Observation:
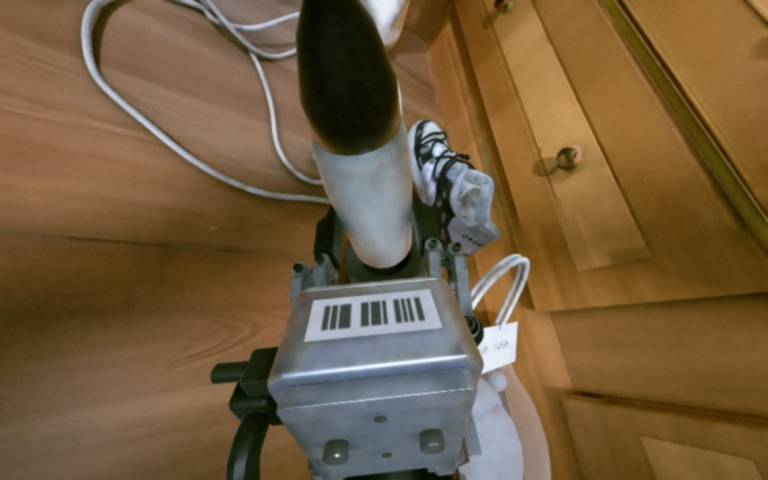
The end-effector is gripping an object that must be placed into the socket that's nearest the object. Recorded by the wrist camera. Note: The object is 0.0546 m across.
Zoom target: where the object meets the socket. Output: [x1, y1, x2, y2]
[240, 0, 560, 320]
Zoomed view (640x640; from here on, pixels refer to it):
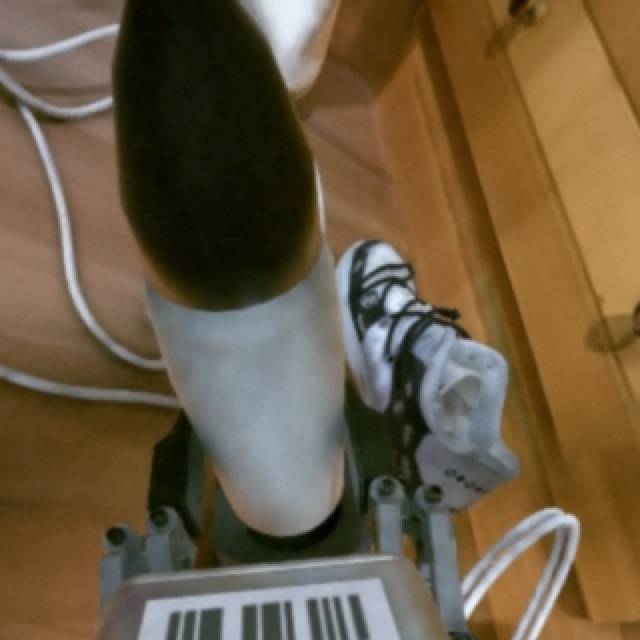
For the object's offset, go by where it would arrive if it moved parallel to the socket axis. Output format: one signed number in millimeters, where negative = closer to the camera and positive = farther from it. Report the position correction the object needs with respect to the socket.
6
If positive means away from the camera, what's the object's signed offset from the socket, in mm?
-6 mm
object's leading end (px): (285, 485)
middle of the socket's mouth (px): (290, 501)
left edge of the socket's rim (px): (238, 512)
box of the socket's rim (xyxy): [238, 456, 343, 551]
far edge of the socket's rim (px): (280, 457)
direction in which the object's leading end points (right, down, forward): [0.10, 0.46, 0.88]
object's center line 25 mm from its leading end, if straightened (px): (279, 457)
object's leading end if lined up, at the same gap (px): (284, 474)
